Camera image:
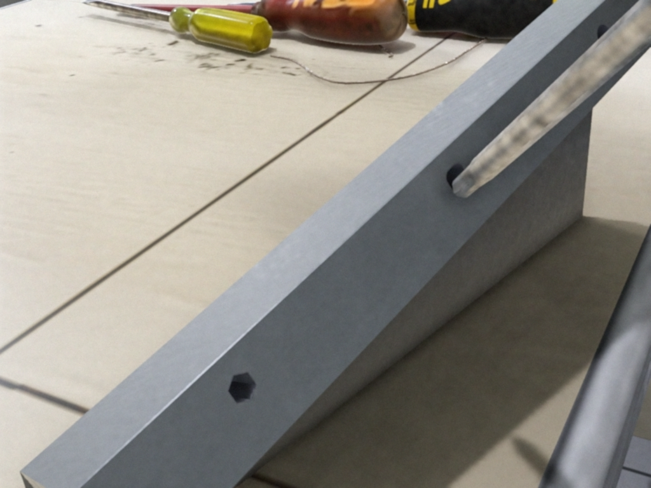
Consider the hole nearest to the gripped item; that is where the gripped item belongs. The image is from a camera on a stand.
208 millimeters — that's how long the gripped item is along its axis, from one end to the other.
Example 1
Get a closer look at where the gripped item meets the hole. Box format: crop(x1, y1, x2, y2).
crop(390, 120, 560, 290)
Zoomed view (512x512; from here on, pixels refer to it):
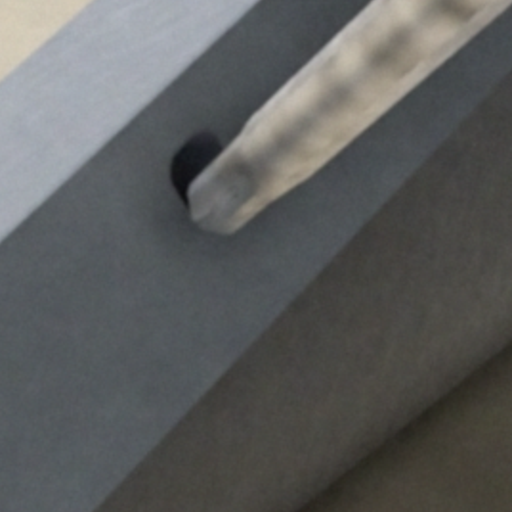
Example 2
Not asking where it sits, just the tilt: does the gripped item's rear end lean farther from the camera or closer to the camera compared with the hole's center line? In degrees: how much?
19° closer
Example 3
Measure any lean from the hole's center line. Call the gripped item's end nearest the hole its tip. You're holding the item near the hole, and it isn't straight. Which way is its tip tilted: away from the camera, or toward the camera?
away
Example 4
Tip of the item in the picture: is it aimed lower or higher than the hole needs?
lower
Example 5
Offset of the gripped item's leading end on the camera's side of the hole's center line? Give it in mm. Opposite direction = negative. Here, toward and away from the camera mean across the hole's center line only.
3.9
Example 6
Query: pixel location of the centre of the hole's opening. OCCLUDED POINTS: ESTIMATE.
(203, 175)
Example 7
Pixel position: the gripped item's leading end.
(200, 220)
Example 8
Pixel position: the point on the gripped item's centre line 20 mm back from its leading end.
(308, 122)
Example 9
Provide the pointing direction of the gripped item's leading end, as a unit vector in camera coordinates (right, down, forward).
[-0.21, 0.27, 0.94]
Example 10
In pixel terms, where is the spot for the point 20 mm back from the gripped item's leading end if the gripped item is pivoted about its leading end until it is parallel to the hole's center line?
(405, 184)
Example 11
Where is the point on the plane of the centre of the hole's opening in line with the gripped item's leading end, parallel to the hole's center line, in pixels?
(174, 224)
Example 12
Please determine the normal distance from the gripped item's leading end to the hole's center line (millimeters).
5.1
